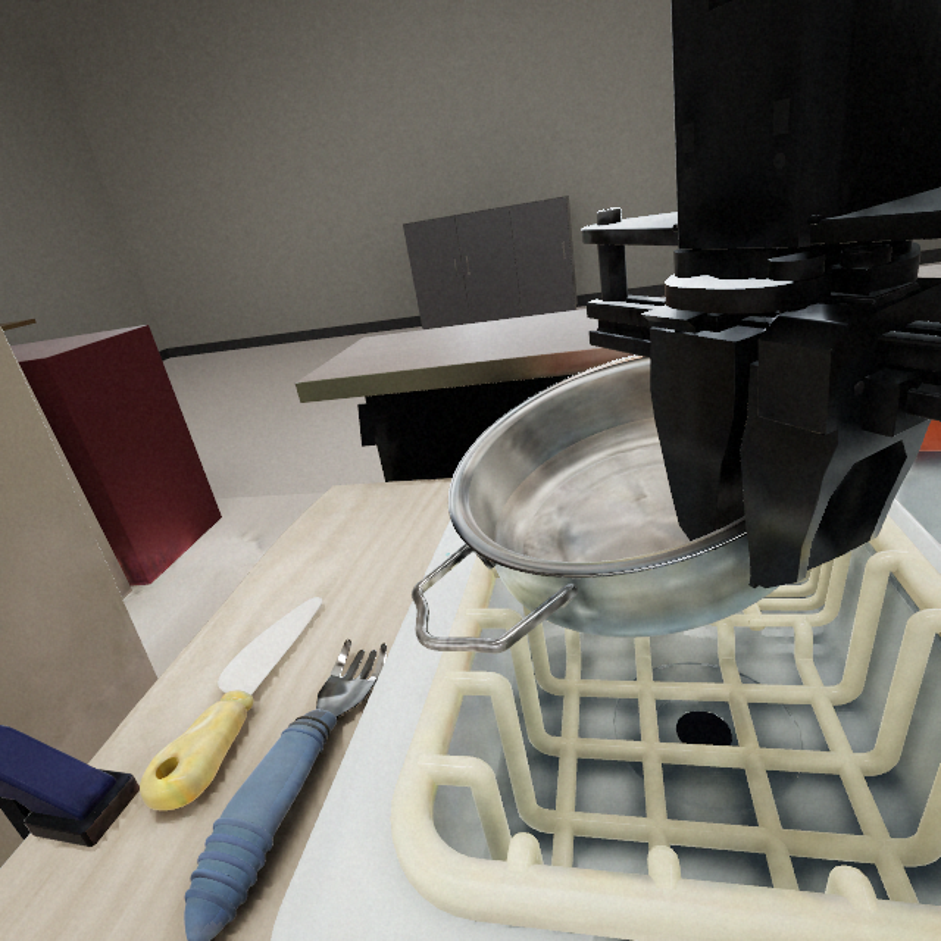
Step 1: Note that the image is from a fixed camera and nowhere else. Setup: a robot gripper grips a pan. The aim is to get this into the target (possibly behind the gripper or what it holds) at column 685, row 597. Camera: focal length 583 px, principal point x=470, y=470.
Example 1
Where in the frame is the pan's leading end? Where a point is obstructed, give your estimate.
x=646, y=521
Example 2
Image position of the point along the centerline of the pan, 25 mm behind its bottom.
x=625, y=452
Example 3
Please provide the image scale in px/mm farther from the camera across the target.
2.2
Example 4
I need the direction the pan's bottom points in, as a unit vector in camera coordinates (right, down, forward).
[0.38, 0.79, 0.48]
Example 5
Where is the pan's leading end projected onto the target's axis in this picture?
x=684, y=543
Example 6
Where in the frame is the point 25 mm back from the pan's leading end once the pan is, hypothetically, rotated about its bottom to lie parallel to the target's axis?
x=643, y=442
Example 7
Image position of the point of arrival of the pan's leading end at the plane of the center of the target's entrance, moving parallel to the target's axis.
x=648, y=572
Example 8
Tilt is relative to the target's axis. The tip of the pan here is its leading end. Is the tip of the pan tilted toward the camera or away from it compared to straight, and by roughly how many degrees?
Away from the camera, 10°
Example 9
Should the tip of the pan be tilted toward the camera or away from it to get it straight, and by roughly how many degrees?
Toward the camera, 10°
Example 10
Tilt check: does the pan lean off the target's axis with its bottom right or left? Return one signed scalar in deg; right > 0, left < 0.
11
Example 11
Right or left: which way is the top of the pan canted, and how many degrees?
Left, 11 degrees
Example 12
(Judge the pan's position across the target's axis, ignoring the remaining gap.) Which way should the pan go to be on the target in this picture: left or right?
right
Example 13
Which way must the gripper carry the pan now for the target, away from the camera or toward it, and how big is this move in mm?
Toward the camera, 11.6 mm.
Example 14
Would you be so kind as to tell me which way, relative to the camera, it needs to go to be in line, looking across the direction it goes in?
Toward the camera
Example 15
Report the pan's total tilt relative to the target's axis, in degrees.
15°
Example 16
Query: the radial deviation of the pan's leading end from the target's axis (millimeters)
15.3 mm
